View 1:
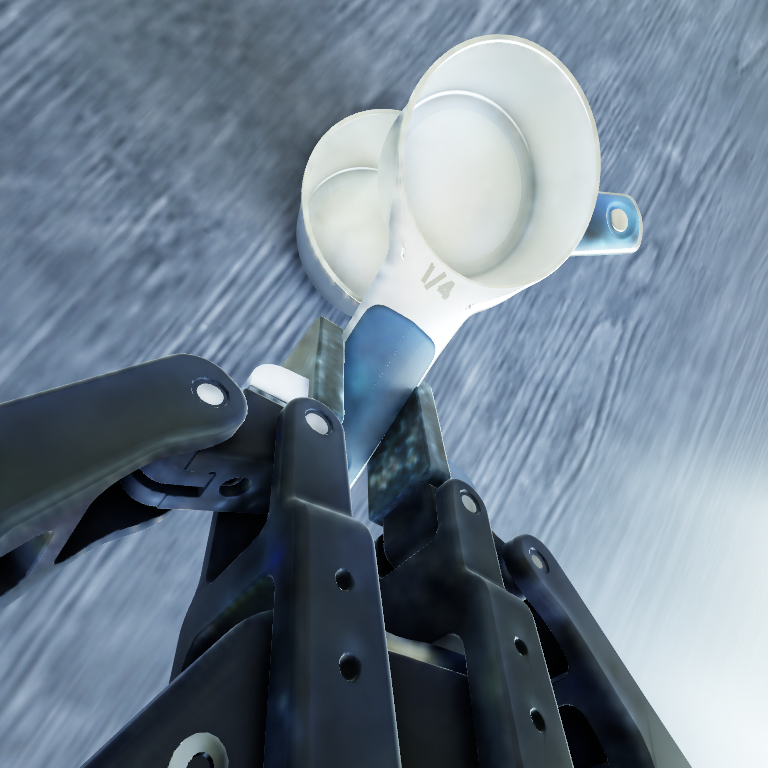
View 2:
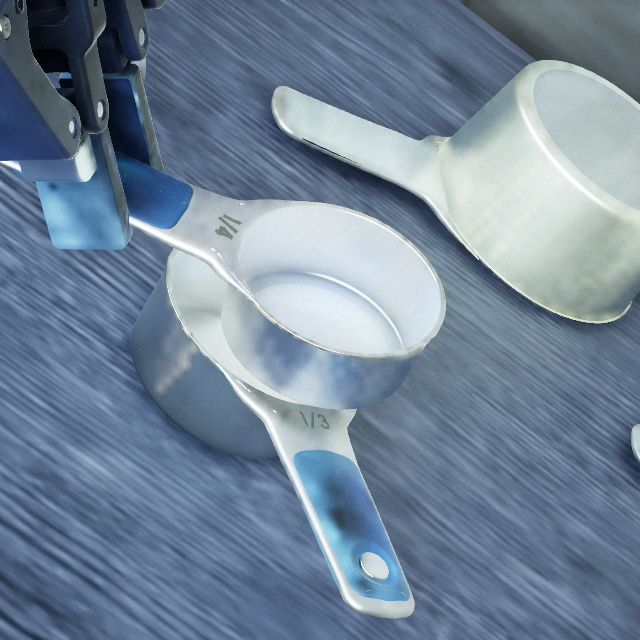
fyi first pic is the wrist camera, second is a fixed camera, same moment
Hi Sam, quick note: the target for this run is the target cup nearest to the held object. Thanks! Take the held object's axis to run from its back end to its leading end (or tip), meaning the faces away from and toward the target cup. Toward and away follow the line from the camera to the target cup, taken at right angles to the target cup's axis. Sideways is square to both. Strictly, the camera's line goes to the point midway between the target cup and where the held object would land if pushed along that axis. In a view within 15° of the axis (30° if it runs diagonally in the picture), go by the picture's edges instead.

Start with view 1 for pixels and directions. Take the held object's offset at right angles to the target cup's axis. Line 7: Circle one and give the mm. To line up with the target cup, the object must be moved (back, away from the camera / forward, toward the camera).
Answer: Forward, toward the camera, 15 mm
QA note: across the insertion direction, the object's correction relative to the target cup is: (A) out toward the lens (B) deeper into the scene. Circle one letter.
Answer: A
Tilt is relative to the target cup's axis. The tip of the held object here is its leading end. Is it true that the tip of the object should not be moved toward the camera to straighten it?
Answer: No
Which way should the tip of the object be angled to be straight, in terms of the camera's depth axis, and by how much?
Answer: Toward the camera, 11°
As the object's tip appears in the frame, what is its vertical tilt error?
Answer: Tip tilted up
